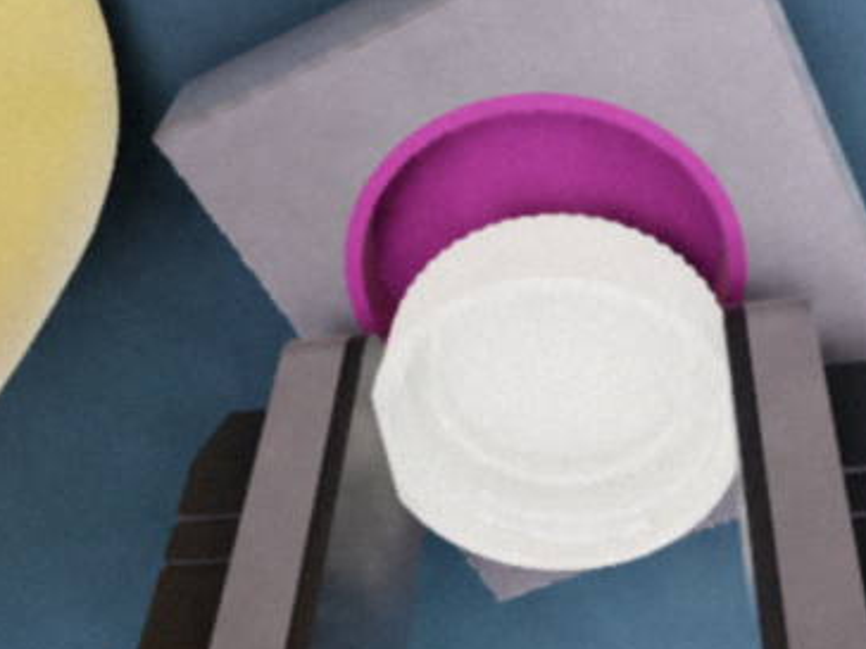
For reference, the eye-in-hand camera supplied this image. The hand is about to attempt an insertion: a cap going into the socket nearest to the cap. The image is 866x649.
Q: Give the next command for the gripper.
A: Shift the cap 1.7 mm left and 6.6 mm closer to the camera. Then push it straight in.
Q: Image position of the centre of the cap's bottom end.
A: (561, 356)
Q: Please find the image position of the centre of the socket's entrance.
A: (545, 279)
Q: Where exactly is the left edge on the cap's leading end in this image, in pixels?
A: (391, 346)
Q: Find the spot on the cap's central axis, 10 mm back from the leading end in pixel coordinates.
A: (557, 429)
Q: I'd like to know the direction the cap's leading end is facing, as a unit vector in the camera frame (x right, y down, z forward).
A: [0.02, -0.60, 0.80]
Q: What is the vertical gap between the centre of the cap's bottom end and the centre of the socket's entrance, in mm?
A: 1.8 mm
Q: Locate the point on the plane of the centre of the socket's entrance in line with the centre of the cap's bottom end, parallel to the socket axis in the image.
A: (562, 344)
